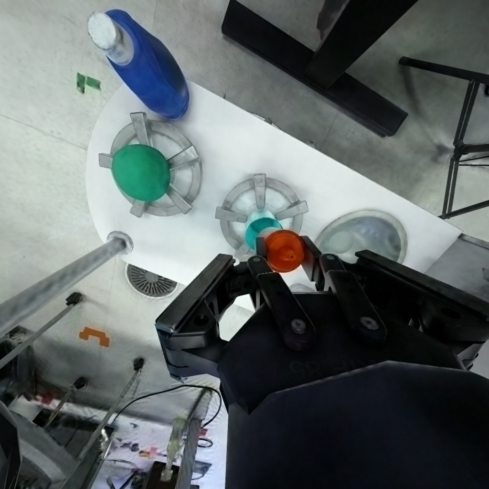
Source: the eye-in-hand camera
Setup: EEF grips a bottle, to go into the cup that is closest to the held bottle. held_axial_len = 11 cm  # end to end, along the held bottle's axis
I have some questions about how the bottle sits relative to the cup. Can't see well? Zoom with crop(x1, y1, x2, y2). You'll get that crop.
crop(170, 170, 350, 350)
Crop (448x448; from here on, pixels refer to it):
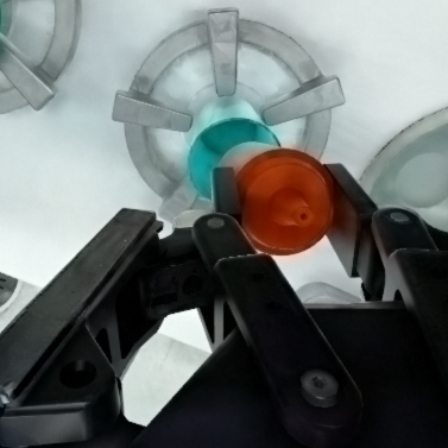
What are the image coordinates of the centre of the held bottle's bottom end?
x=251, y=176
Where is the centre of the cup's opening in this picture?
x=235, y=164
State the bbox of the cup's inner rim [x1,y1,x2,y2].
[190, 120, 281, 205]
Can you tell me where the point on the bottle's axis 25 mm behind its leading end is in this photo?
x=256, y=185
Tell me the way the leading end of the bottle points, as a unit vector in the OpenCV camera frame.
[0.04, -0.17, 0.98]
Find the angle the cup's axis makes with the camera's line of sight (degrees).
21°
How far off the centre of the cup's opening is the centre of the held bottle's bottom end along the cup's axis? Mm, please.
4.7 mm
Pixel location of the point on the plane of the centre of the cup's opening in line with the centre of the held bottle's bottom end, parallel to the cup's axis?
x=250, y=173
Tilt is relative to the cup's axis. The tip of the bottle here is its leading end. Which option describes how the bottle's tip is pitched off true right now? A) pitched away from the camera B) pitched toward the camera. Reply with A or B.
A
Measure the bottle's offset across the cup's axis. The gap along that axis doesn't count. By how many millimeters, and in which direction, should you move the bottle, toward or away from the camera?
6.4 mm toward the camera
